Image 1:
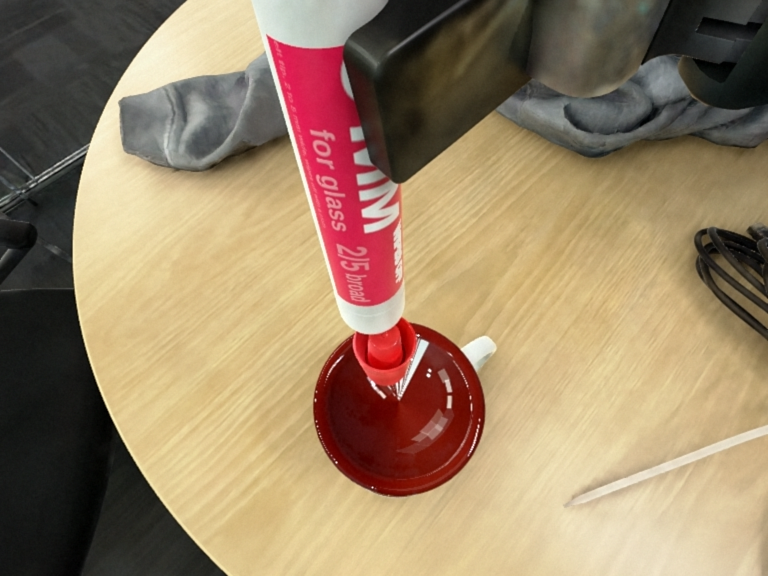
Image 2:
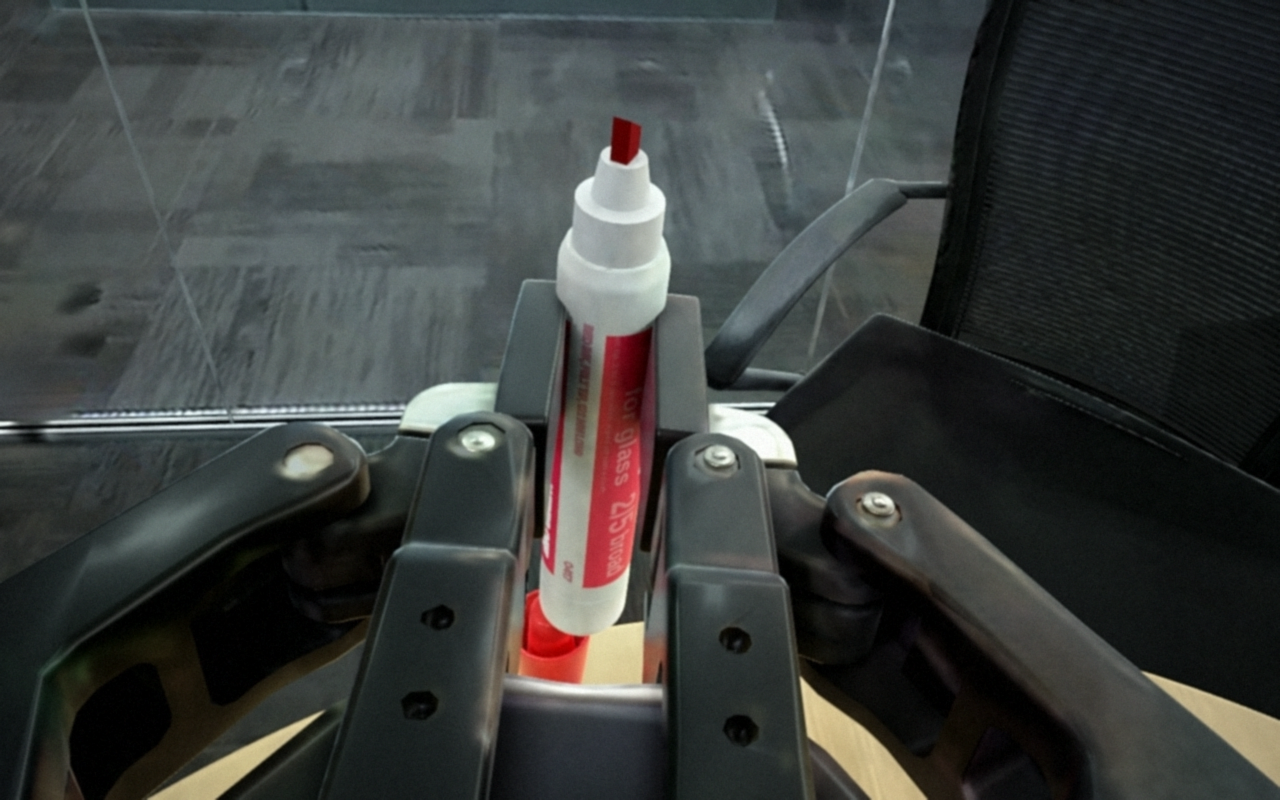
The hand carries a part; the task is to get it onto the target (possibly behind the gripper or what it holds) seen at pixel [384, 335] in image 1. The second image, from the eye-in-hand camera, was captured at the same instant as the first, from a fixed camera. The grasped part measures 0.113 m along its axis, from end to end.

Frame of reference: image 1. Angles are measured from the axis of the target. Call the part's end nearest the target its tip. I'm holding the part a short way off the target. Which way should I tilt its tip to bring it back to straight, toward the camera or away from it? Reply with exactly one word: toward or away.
away
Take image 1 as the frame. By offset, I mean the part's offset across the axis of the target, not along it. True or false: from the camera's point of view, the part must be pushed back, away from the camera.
False
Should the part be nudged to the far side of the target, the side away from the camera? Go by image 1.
No
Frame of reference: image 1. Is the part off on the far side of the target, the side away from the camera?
Yes
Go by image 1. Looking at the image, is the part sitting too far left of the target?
Yes
